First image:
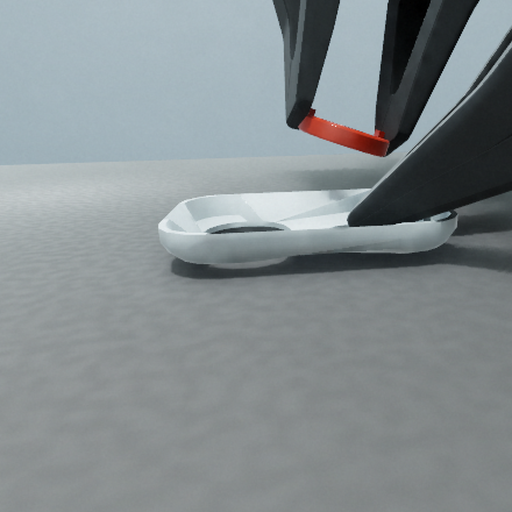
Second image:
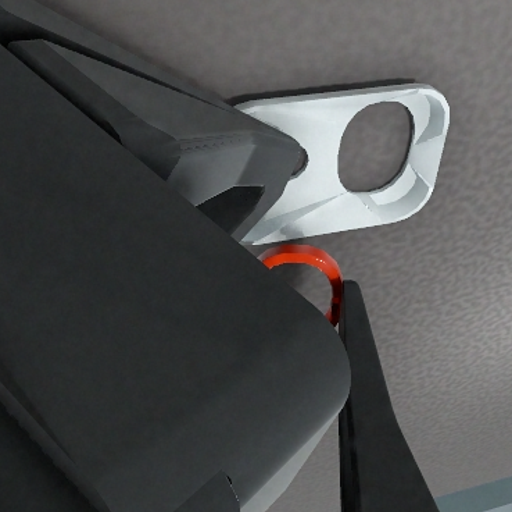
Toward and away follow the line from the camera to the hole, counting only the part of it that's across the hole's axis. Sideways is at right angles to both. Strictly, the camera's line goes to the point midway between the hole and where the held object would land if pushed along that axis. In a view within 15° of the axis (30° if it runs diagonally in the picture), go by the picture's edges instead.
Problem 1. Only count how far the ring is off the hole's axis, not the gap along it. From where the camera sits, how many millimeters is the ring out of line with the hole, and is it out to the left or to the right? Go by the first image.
7.5 mm, to the right

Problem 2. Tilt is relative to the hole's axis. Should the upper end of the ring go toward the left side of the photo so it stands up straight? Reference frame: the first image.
Yes

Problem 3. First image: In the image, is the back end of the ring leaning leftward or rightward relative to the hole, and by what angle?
Rightward, 19°

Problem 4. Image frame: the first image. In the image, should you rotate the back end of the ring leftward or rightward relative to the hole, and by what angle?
Leftward, 19°

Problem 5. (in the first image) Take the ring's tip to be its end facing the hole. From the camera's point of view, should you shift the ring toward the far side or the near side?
The near side

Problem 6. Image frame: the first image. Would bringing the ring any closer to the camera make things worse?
No

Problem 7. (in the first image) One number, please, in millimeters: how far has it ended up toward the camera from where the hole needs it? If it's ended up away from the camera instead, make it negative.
-25.3 mm
